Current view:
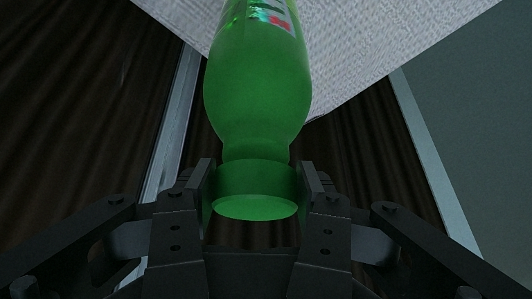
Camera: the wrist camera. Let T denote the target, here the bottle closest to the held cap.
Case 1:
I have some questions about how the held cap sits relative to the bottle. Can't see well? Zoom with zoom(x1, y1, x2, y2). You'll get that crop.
zoom(190, 120, 310, 240)
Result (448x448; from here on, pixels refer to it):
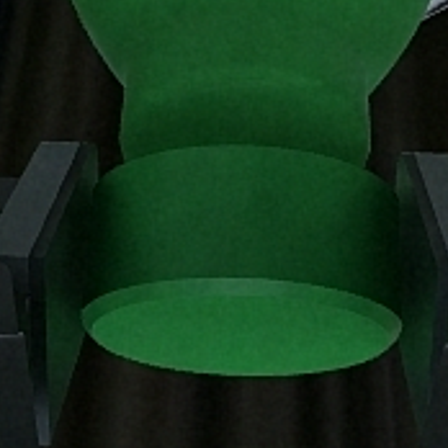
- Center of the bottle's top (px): (244, 159)
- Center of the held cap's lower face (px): (246, 208)
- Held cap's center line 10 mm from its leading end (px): (243, 281)
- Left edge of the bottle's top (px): (120, 156)
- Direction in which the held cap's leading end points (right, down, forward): [0.02, -0.90, 0.44]
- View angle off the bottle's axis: 52°
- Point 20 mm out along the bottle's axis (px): (240, 287)
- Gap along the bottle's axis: 8.0 mm
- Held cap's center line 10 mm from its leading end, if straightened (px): (244, 273)
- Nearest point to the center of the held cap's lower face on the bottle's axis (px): (243, 208)
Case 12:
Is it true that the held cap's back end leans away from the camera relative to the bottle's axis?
Yes
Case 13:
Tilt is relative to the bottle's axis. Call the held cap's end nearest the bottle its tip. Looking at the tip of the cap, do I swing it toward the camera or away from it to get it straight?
Away
